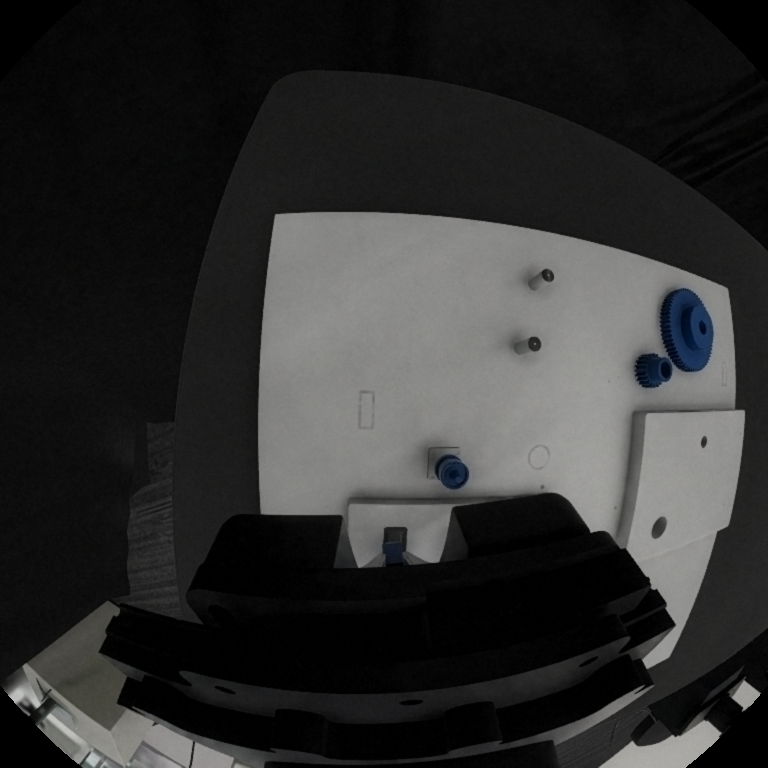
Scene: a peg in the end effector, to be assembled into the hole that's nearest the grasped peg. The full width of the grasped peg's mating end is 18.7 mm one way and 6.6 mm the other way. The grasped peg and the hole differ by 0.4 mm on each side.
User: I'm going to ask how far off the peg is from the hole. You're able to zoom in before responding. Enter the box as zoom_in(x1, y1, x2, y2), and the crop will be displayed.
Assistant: zoom_in(340, 500, 440, 600)
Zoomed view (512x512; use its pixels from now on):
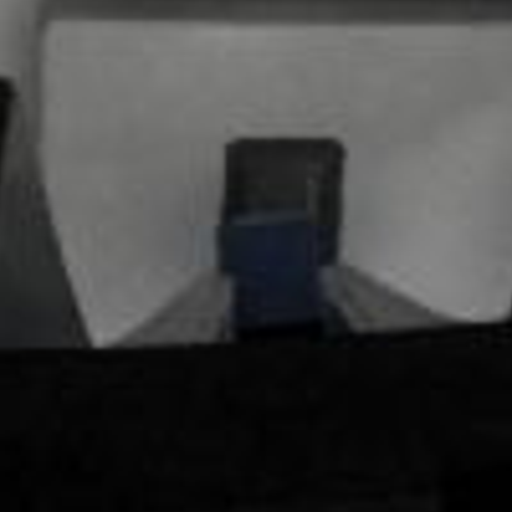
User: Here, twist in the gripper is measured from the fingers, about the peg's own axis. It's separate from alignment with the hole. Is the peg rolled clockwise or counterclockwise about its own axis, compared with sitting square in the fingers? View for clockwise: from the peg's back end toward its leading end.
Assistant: Counterclockwise
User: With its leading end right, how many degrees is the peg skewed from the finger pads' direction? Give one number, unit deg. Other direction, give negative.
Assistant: 0
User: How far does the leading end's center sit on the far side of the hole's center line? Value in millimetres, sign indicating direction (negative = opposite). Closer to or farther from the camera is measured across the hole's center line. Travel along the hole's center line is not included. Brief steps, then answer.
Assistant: Leading end at (275, 297), hole at (280, 242)
Gap along the axis ≈ 4.0 mm
Pushed straight in, it lands at (272, 279)
Its miss has a component of 36.1 px to the far side
Scale that way ≈ 8.17 px/mm
Offset = 36.1 / 8.17 = 4.4 mm
So: 4.4
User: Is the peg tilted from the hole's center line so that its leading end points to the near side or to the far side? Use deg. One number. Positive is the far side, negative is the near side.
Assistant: 13
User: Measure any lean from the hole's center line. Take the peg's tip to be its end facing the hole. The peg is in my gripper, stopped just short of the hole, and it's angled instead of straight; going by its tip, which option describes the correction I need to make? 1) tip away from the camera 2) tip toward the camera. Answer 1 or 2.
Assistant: 2
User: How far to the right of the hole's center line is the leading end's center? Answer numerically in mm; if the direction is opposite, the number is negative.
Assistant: -1.3
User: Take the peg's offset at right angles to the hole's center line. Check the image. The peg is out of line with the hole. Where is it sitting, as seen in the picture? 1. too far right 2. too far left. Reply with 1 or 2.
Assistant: 2
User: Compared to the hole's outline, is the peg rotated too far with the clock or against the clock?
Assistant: against
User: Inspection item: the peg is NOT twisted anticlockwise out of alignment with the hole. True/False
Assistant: False
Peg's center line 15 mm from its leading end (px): (279, 337)
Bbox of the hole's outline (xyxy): [241, 159, 321, 320]
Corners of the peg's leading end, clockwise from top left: (232, 216), (296, 208), (316, 375), (253, 382)
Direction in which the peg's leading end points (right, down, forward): [0.00, 0.25, 0.97]
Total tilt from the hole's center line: 13°
